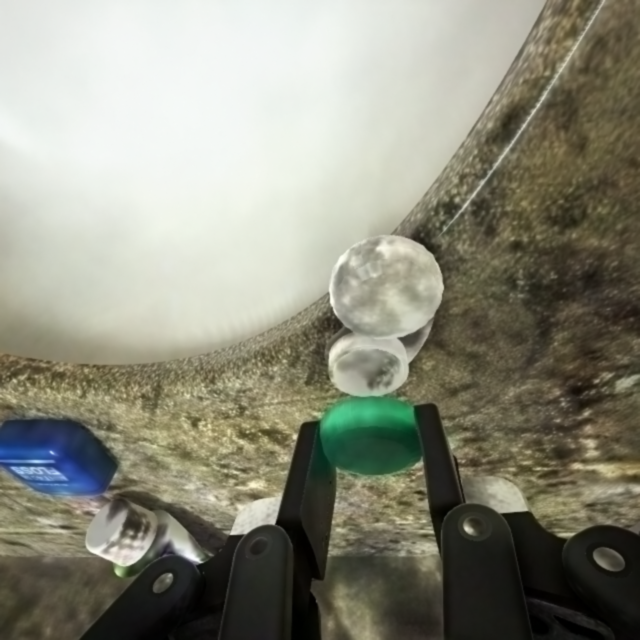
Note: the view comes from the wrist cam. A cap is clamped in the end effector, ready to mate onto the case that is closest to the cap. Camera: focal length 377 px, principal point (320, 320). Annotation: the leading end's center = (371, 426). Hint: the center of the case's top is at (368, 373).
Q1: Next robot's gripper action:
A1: Move the cap 4 mm to the near side. Then slide it straight on.
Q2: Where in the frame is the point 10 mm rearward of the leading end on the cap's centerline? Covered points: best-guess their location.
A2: (372, 456)
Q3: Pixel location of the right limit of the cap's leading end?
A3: (424, 425)
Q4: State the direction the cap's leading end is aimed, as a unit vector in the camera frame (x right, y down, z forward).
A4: [0.06, -0.67, 0.74]
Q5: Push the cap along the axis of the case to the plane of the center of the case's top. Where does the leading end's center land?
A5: (368, 380)
